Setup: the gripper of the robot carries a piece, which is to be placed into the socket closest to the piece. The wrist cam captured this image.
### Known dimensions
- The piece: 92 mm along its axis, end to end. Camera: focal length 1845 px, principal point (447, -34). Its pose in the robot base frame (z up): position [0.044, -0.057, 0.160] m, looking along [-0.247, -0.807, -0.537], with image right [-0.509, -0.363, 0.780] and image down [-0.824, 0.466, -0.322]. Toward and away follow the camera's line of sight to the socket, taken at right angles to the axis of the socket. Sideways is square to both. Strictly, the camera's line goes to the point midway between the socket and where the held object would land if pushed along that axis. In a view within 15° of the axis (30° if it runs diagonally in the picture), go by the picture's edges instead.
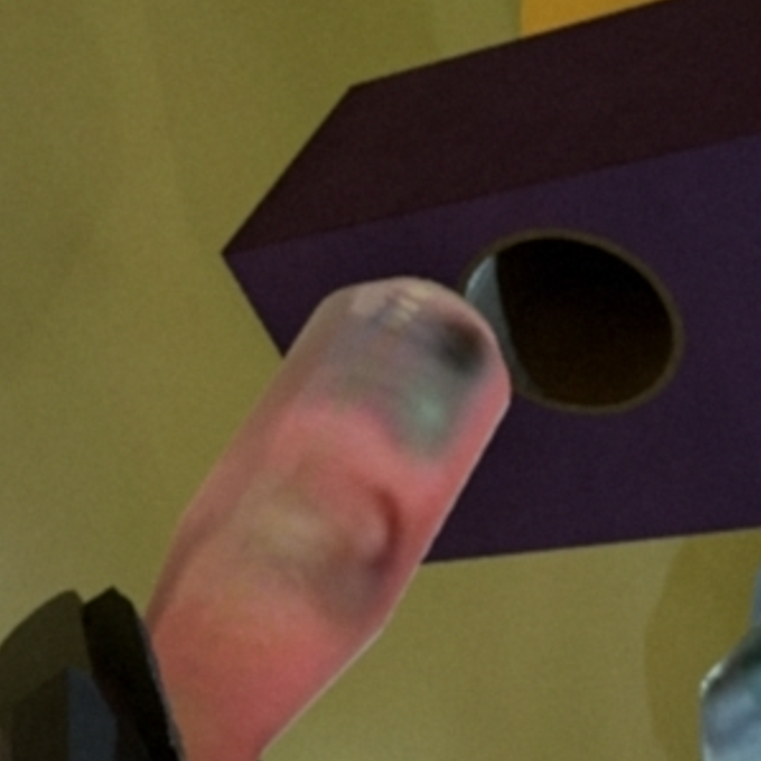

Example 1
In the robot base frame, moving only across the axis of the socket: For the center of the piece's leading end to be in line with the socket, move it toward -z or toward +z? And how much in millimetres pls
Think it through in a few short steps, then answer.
Move to the right ≈ 13.1 mm, along [-0.81, 0.00, 0.59]
Move further from the camera ≈ 5.9 mm, along [-0.59, 0.00, -0.81]
z: 13.1 × 0.59 + 5.9 × -0.81 = 2.9 mm
=> +z, 2.9 mm
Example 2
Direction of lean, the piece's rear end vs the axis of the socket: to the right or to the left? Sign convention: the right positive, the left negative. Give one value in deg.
-1
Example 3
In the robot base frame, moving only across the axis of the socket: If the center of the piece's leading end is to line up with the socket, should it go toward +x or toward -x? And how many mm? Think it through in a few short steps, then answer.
Move to the right ≈ 13.1 mm, along [-0.81, 0.00, 0.59]
Move further from the camera ≈ 5.9 mm, along [-0.59, 0.00, -0.81]
x: 13.1 × -0.81 + 5.9 × -0.59 = -14.1 mm
=> -x, 14.1 mm
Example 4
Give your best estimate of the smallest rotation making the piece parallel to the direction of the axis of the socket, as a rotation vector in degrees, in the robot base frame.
[8, 0, -4]
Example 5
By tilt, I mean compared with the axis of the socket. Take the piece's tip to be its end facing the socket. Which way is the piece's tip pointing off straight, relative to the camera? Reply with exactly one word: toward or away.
toward
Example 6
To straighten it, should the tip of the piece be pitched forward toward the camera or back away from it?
The tip should be pitched back away from the camera.
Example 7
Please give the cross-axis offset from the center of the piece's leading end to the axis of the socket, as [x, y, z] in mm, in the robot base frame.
[-14.1, 0.0, 3.0]
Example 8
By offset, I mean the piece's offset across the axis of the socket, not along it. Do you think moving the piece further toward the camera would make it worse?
Yes
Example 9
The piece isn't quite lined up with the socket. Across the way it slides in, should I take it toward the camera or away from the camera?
away
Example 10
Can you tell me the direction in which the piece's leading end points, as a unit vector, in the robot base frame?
[0.07, -0.99, 0.14]
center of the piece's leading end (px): (430, 327)
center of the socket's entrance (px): (568, 324)
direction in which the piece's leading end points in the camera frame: [0.43, -0.57, 0.70]
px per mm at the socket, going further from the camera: 6.4
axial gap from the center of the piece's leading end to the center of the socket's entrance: 17.1 mm
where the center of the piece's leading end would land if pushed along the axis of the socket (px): (486, 234)
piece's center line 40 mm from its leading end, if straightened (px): (264, 608)
